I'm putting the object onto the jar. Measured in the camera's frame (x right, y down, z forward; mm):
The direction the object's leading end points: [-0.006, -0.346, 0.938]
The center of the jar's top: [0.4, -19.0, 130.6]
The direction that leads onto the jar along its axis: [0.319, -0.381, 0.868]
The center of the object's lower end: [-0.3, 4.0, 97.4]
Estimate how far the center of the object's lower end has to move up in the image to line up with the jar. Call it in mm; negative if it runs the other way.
+7.7
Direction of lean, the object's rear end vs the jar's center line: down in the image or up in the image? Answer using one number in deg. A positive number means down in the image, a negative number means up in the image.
-3
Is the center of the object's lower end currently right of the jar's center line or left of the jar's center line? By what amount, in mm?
right, 12.0 mm
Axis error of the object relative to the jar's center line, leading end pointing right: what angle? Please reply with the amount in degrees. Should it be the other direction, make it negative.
-19
